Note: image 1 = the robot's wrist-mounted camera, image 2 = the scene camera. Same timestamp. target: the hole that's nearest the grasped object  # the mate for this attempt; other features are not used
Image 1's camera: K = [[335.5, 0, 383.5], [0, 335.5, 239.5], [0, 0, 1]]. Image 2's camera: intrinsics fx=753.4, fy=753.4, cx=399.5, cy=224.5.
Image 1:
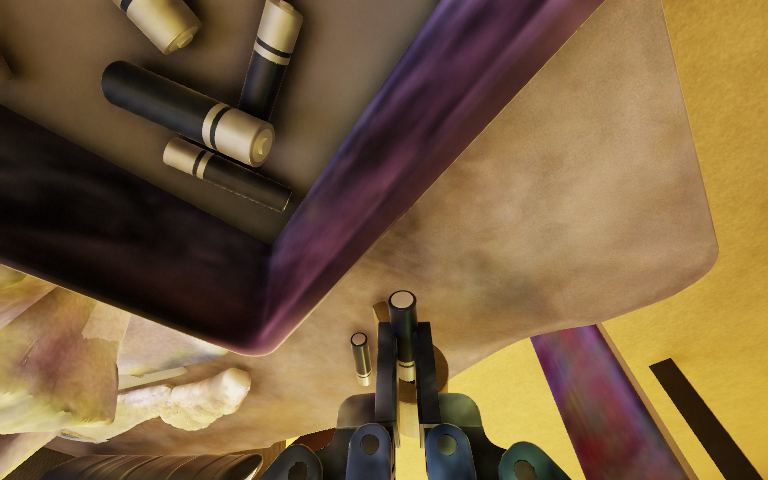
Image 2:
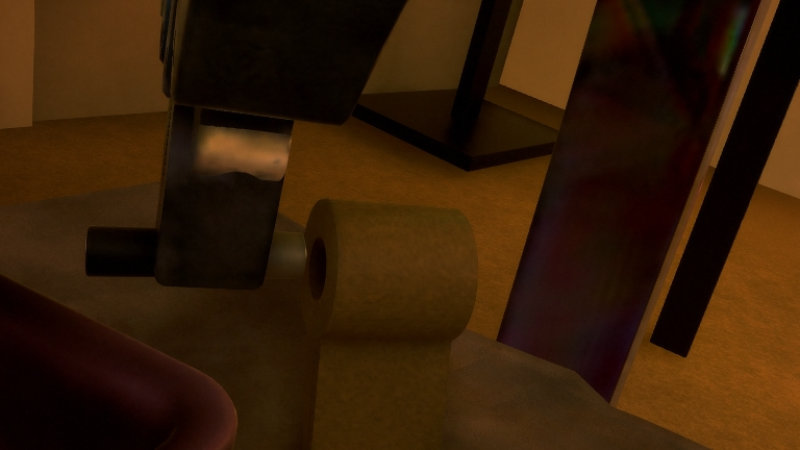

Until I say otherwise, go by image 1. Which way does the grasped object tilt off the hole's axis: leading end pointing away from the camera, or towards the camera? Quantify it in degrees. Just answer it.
Towards, 2°
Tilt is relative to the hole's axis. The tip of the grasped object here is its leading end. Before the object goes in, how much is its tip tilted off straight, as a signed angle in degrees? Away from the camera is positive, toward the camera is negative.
-2°
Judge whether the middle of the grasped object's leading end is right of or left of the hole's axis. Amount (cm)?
Left, 0.20 cm
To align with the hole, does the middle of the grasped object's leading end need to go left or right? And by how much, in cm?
Right, 0.20 cm
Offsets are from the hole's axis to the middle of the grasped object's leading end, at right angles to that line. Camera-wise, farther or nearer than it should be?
Nearer
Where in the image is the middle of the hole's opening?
[412, 368]
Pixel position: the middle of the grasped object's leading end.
[408, 371]
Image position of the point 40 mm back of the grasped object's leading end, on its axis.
[402, 307]
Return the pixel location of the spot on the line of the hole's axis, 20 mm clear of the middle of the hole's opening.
[410, 340]
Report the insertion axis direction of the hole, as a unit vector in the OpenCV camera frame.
[0.09, 0.79, 0.61]
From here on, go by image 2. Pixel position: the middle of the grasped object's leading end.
[305, 255]
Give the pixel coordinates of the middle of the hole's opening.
[317, 268]
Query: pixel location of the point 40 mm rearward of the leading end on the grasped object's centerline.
[109, 251]
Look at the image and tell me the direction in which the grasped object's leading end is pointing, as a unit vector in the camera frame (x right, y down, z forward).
[0.93, 0.04, 0.35]
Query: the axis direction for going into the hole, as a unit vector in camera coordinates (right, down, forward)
[0.93, 0.06, 0.37]
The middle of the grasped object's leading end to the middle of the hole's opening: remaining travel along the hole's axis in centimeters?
0.38 cm
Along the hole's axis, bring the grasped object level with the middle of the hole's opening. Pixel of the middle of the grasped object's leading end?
[322, 256]
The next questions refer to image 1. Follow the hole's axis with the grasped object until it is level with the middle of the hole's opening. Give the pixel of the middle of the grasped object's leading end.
[408, 376]
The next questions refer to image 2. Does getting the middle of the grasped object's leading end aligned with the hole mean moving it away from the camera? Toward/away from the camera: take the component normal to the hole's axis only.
Yes
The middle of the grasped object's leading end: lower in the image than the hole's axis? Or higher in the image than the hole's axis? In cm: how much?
Higher, 0.27 cm
